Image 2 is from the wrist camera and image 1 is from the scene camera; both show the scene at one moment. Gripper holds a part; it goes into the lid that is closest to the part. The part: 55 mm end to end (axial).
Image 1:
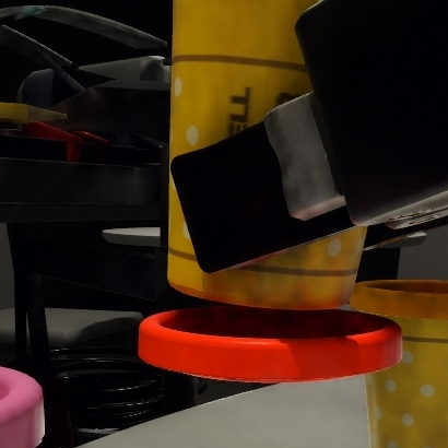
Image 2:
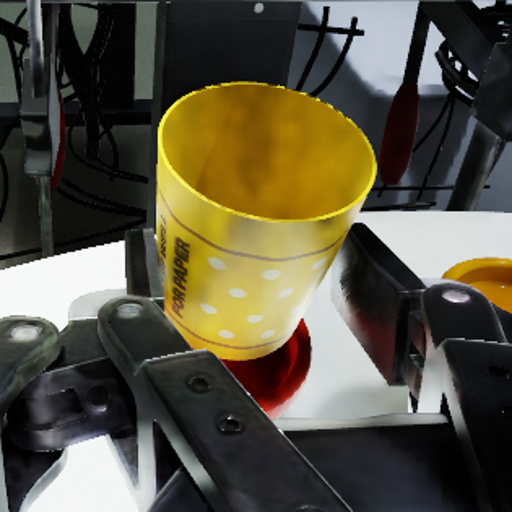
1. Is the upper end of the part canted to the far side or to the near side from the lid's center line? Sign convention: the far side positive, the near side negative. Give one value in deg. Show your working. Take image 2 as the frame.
If it were straight, the part would be seen about 44° from end-on
It's seen about 39° from end-on
Its upper end leans 44 - 39 = 5° to the near side, so its bottom points to the far side
=> -5

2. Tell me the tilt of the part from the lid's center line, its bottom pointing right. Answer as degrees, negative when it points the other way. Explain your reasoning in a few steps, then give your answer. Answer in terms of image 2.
Bottom at (226, 302)
50 mm back along its center line: (262, 162)
If it were straight, that would be at (250, 146)
The difference has a component of 13.5 px right
At about 4.58 px/mm, that's 13.5 / 4.58 = 2.9 mm
Its upper end leans asin(2.9 / 50) = 3° that way, so its bottom points left
=> -3

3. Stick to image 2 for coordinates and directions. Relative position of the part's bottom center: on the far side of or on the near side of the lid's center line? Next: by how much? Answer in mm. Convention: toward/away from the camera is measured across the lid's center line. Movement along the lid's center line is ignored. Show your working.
Image 2: bottom at (226, 302), lid at (214, 330)
Image 1: bottom at (259, 295), lid at (272, 321)
Let g be the gap along the axis, d the offset away from image 2's camera, and s the offset to the right in image 2
s ≈ 2.1 mm
In image 2 it looks 7.9 mm out along the axis: 0.67 g + 0.75 d - 0.01 s = 7.9
In image 1 it looks 5.4 mm out along the axis: 0.99 g + 0.1 d + 0.09 s = 5.4
Solving: g = 4.6 mm, d = 6.4 mm
=> 6.4 mm to the far side
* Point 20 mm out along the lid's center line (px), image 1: (273, 219)
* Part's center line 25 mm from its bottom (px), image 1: (273, 172)
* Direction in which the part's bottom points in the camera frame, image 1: [-0.13, 0.99, 0.10]
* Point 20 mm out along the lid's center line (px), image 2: (222, 275)
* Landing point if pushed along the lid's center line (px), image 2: (224, 313)
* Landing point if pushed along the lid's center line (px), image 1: (259, 317)

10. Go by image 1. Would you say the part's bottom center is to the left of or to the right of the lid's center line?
Left
